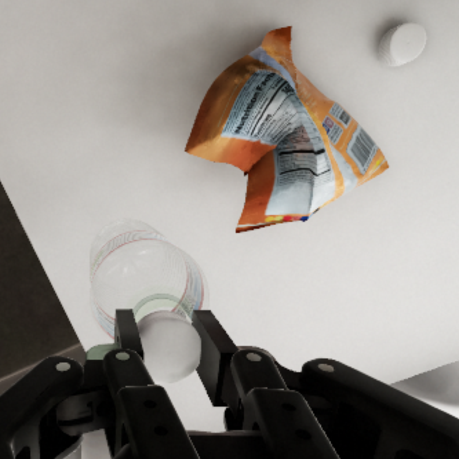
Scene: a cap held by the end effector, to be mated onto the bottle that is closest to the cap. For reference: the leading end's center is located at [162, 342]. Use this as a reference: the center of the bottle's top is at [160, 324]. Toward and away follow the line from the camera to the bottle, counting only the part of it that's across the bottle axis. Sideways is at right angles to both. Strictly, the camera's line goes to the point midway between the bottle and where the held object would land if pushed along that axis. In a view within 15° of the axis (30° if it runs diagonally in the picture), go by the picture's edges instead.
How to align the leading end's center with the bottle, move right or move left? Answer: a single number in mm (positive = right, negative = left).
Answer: 2
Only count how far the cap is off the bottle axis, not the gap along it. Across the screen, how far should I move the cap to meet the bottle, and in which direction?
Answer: 2 mm to the right
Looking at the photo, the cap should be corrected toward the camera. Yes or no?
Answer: Yes
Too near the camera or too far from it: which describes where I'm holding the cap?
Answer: Too far from it.
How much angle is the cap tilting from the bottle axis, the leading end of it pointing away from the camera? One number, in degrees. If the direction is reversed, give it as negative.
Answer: 4
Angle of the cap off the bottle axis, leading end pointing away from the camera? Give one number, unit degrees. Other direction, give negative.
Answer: 4
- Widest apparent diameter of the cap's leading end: 67 px
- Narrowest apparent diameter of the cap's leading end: 63 px
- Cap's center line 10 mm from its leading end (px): [167, 351]
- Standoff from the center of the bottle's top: 14 mm
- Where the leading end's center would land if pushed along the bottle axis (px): [157, 330]
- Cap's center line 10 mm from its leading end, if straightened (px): [167, 353]
